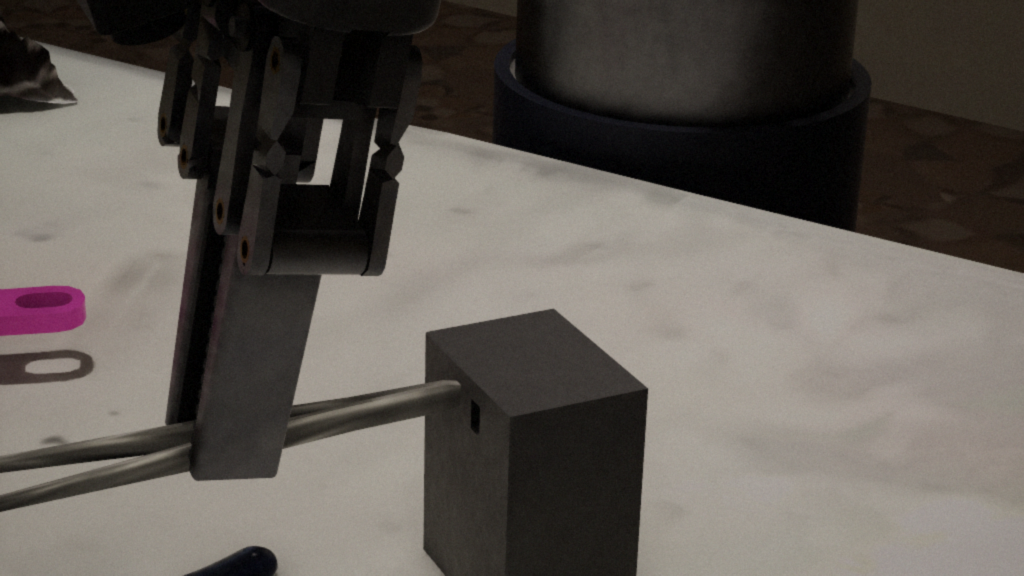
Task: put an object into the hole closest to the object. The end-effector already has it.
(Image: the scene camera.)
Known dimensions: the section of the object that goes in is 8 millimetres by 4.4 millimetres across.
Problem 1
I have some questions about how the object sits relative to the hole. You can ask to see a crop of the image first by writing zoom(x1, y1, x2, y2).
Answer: zoom(380, 300, 530, 450)
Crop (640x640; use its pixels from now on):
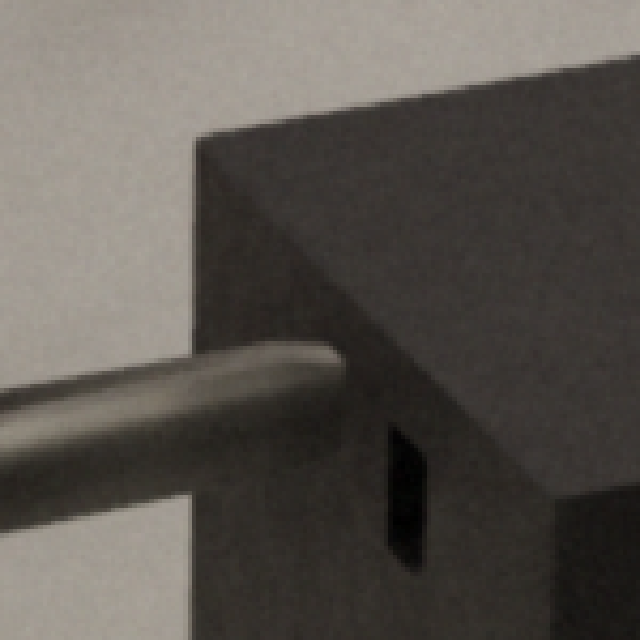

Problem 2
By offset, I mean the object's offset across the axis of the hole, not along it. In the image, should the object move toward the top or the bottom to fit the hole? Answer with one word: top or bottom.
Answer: bottom

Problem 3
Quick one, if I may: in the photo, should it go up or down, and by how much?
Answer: Down, 7.3 mm

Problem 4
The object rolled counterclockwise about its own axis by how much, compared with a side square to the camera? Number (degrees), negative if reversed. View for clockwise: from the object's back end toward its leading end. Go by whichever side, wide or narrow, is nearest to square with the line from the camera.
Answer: -33.6

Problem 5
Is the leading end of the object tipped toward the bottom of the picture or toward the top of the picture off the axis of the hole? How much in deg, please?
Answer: 0.0°

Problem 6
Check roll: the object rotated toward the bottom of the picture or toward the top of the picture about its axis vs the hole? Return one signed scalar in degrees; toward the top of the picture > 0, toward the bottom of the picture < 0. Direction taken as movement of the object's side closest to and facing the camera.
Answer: -3.8
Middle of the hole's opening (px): (406, 503)
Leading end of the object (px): (335, 396)
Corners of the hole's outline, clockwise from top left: (389, 420), (426, 457), (423, 585), (387, 548)
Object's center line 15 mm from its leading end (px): (109, 441)
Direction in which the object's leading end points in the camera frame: [0.90, -0.16, 0.40]
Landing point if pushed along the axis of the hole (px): (384, 386)
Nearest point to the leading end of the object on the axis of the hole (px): (357, 513)
